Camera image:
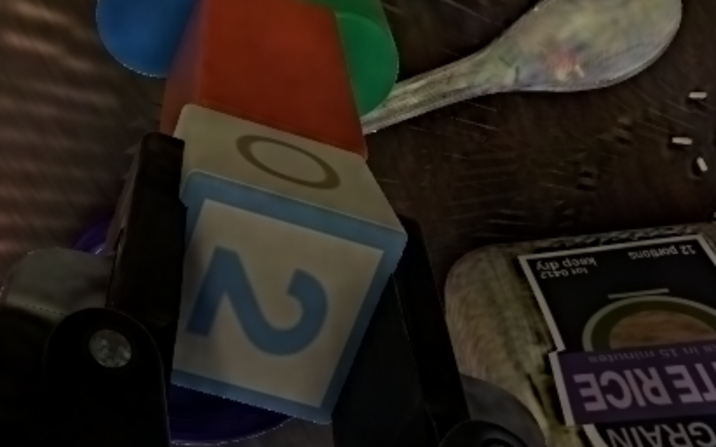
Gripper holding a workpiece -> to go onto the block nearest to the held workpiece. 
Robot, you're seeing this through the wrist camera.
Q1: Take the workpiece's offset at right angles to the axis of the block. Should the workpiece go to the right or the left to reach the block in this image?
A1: The right

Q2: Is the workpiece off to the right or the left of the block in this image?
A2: The left

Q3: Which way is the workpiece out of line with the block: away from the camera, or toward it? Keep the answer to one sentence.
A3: It is out of line toward the camera.

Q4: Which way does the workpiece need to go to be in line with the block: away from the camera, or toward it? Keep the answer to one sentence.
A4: It needs to go away from the camera.

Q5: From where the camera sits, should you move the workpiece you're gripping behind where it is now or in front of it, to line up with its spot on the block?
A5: Behind

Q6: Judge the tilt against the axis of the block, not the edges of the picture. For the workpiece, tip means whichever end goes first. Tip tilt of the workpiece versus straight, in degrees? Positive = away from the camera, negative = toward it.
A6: +12.3°

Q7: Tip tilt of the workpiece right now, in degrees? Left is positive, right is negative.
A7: +4.6°
